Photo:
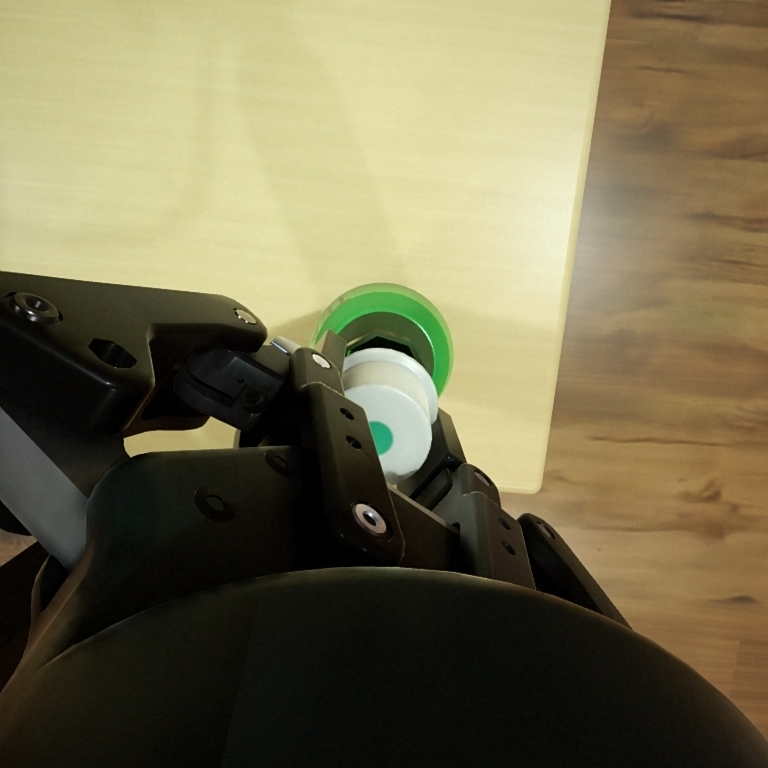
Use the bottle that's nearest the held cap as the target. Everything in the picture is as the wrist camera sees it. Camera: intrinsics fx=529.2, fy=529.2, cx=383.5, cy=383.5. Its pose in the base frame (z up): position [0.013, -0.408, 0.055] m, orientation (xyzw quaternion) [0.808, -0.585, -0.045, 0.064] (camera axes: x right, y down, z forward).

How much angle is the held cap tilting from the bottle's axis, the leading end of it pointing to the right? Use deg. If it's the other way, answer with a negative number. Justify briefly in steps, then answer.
Leading end at (378, 404)
20 mm back along its center line: (374, 432)
If it were straight, that would be at (377, 419)
The difference has a component of 3.1 px to the left
At about 3.76 px/mm, that's 3.1 / 3.76 = 0.8 mm
Its back end leans asin(0.8 / 20) = 2° that way, so its leading end points to the right
=> 2
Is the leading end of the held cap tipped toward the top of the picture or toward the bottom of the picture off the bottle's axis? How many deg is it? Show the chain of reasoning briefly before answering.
Leading end at (378, 404)
20 mm back along its center line: (374, 432)
If it were straight, that would be at (377, 419)
The difference has a component of 13.9 px toward the bottom of the picture
At about 3.67 px/mm, that's 13.9 / 3.67 = 3.8 mm
Its back end leans asin(3.8 / 20) = 11° that way, so its leading end points toward the top of the picture
=> up, 11 degrees
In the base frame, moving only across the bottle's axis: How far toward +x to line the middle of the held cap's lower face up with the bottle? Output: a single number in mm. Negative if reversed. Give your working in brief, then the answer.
Move to the right ≈ 0.8 mm, along [0.31, -0.95, 0.00]
Move toward the bottom of the picture ≈ -7.2 mm, along [-0.95, -0.31, 0.00]
x: 0.8 × 0.31 + -7.2 × -0.95 = 7.1 mm
=> 7.1
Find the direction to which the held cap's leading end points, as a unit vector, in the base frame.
[0.19, 0.02, -0.98]
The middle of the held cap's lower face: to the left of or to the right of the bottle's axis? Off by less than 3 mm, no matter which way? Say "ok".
ok
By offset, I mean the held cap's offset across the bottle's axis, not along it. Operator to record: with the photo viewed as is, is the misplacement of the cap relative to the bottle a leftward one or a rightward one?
Leftward
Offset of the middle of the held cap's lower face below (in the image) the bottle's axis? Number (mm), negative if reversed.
7.2
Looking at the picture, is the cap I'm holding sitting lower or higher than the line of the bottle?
lower
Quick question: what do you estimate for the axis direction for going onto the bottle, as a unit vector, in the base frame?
[0.00, 0.00, -1.00]
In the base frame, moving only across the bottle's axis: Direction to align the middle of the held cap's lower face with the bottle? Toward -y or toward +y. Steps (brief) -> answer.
Move to the right ≈ 0.8 mm, along [0.31, -0.95, 0.00]
Move toward the bottom of the picture ≈ -7.2 mm, along [-0.95, -0.31, 0.00]
y: 0.8 × -0.95 + -7.2 × -0.31 = 1.5 mm
=> +y
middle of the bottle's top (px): (381, 378)
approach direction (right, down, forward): [0.00, -0.15, 0.99]
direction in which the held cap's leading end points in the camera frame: [0.04, -0.34, 0.94]
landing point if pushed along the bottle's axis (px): (378, 401)
